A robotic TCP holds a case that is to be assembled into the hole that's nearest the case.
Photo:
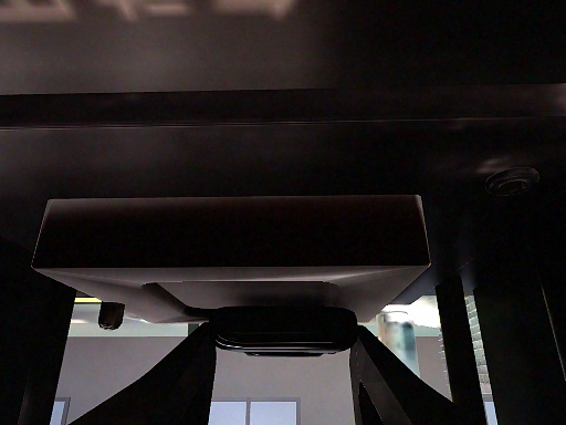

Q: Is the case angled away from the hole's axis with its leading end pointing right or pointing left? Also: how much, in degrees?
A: Right, 1°
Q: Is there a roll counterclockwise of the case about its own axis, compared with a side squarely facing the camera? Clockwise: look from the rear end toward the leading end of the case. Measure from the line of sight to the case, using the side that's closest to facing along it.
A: Yes
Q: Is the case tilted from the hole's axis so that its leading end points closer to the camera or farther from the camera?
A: Closer
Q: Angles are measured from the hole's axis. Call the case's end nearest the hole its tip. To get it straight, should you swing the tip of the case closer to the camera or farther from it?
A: farther
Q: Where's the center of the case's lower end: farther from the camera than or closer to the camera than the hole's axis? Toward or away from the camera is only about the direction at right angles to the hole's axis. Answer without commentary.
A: Farther
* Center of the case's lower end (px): (284, 315)
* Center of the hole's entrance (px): (248, 303)
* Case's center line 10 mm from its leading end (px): (283, 351)
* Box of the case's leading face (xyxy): [204, 304, 360, 323]
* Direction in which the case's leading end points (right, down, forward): [0.01, -0.94, 0.35]
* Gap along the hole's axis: 2 mm
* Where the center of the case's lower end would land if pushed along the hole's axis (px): (284, 308)
